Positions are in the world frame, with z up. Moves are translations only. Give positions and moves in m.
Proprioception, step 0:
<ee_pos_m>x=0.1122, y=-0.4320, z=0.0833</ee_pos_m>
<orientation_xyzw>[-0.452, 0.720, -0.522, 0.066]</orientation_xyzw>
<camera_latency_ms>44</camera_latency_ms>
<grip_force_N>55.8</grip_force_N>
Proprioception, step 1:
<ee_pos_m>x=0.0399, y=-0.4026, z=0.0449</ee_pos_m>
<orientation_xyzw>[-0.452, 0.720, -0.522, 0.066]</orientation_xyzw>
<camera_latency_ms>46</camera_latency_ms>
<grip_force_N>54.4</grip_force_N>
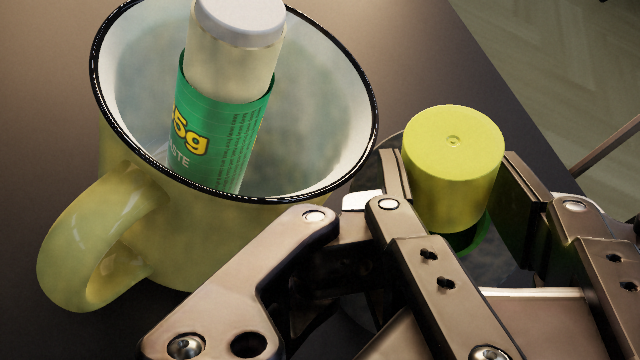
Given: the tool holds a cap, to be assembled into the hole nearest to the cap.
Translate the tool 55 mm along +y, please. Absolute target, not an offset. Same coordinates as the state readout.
x=0.0399, y=-0.3476, z=0.0449

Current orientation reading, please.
[-0.452, 0.720, -0.522, 0.066]
